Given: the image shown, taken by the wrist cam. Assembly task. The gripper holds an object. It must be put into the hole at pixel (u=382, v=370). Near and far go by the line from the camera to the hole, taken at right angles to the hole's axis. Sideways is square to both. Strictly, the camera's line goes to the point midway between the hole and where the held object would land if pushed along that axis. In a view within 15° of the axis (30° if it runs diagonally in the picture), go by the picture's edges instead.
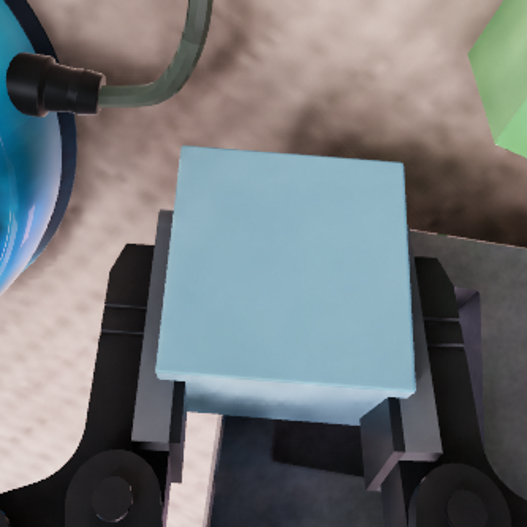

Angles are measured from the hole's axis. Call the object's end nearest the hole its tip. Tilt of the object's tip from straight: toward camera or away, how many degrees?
Away, 3°
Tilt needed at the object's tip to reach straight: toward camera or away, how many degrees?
Toward, 3°
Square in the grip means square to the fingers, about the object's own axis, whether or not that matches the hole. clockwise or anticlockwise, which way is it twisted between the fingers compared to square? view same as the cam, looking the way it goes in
clockwise
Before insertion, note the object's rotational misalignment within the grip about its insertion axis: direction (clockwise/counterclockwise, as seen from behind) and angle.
Clockwise, 2°
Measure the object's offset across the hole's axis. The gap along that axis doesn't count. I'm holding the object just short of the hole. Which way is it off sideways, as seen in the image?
Left.
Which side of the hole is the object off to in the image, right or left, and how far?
Left, 21.6 mm
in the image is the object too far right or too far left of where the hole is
too far left
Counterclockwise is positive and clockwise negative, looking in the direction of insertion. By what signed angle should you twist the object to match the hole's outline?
-5°
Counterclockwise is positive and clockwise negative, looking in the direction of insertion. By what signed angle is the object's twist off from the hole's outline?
+5°
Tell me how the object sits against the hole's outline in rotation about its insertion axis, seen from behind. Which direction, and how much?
Counterclockwise, 5 degrees
